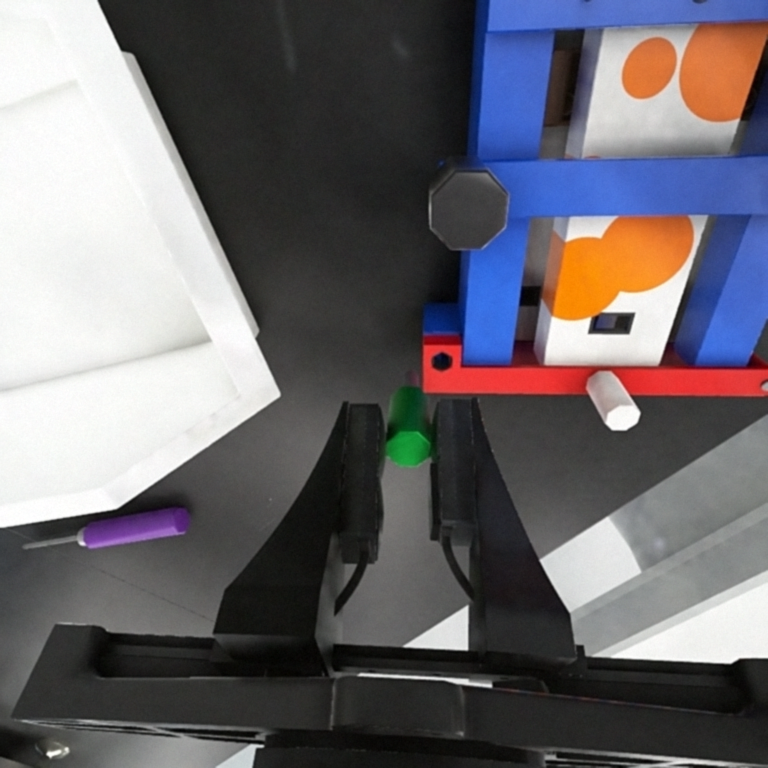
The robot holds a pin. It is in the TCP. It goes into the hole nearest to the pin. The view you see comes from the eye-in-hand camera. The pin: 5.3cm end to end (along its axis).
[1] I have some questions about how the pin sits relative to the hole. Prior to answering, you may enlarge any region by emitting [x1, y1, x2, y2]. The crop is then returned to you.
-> [360, 310, 500, 450]
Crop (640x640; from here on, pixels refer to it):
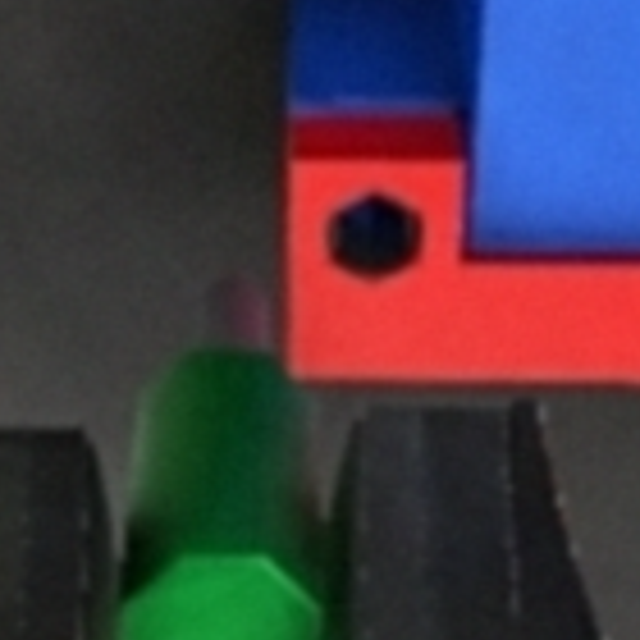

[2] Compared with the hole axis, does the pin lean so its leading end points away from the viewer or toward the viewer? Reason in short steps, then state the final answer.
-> If it were straight, the pin would be seen about 31° from end-on
It's seen about 27° from end-on
Its tail end leans 31 - 27 = 4° toward the viewer, so its leading end points away from the viewer
Final answer: Away

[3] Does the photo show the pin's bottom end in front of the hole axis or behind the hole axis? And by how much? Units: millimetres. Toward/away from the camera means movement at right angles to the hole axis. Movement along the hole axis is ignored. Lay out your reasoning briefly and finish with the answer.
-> Leading end at (233, 284), hole at (374, 236)
Gap along the axis ≈ 11.9 mm
Pushed straight in, it lands at (236, 220)
Its miss has a component of 17.4 px toward the viewer
Scale that way ≈ 9.29 px/mm
Offset = 17.4 / 9.29 = 1.9 mm
Final answer: 1.9 mm in front
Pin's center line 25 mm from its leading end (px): (228, 427)
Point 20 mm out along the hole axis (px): (381, 350)
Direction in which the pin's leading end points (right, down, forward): [0.07, -0.48, 0.88]
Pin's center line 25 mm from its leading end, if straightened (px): (225, 445)
